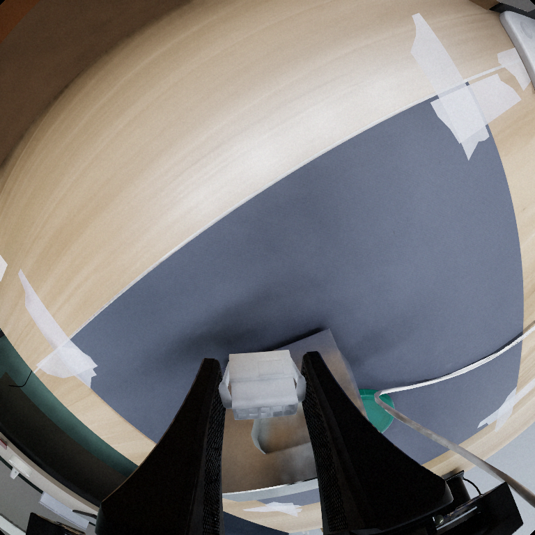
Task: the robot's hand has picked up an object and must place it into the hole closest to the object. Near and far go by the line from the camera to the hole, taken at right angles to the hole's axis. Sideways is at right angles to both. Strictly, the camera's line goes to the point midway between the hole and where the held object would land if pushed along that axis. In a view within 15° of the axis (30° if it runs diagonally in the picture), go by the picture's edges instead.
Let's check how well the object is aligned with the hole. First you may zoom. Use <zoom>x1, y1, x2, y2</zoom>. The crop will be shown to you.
<zoom>200, 340, 360, 500</zoom>
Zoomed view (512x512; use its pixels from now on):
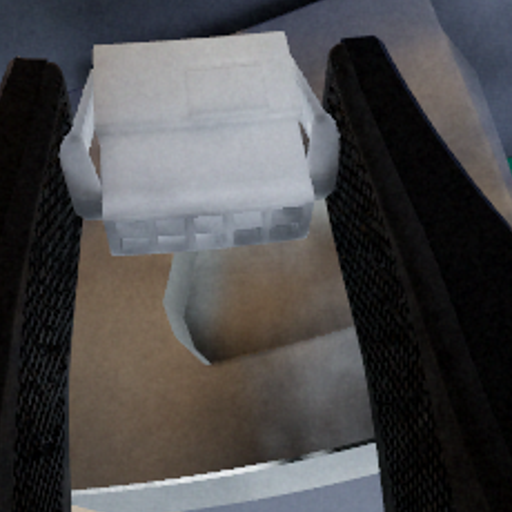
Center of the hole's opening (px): (272, 262)
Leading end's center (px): (200, 168)
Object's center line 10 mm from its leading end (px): (198, 125)
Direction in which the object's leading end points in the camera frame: [0.00, 0.85, 0.52]
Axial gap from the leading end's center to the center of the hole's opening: 34.4 mm
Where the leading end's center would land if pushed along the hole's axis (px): (294, 266)
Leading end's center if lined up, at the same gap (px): (174, 164)
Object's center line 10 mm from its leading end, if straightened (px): (163, 129)
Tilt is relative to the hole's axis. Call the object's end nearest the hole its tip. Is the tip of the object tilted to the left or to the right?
The tip is tilted to the left.
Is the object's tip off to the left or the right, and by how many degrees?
The left, 19°
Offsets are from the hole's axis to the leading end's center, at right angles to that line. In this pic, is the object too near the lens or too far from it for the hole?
Too near
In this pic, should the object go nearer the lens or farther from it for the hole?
Farther
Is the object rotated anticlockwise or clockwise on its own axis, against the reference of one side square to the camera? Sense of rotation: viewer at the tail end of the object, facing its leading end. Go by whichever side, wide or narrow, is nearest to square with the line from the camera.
Anticlockwise
